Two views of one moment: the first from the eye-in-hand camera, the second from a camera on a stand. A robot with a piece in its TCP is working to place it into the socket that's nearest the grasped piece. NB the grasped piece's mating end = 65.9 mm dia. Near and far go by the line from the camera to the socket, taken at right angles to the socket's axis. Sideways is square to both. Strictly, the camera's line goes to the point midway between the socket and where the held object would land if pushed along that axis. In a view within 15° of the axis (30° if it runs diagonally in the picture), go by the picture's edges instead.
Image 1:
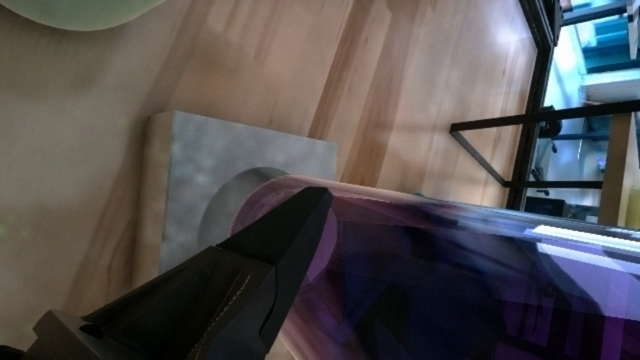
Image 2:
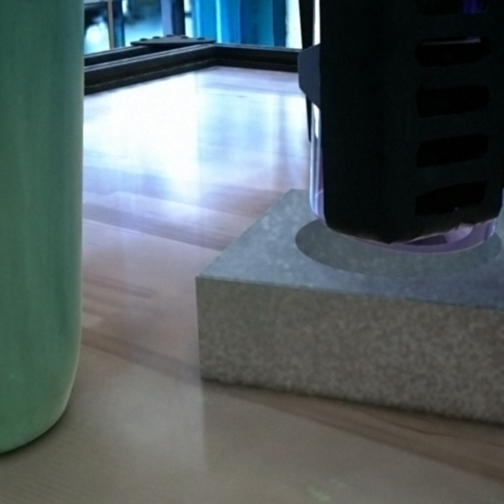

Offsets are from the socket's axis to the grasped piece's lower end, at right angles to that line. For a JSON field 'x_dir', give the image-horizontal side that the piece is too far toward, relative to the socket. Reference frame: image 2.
right

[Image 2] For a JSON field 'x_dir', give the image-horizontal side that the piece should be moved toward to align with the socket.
left

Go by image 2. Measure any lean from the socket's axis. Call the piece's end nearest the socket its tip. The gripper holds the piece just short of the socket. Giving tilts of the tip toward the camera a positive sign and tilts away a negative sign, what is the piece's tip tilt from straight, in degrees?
-5.1°

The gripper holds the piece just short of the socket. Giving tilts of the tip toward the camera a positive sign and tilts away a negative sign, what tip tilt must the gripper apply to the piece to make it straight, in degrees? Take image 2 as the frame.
+5.1°

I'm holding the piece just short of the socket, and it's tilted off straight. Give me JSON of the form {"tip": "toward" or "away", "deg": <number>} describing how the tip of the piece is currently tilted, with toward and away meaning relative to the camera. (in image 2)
{"tip": "away", "deg": 5.1}

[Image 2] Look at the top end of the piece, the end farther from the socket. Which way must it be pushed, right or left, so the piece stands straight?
Left

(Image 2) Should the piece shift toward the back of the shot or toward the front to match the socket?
Toward the front

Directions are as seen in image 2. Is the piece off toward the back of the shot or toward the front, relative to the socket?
Toward the back
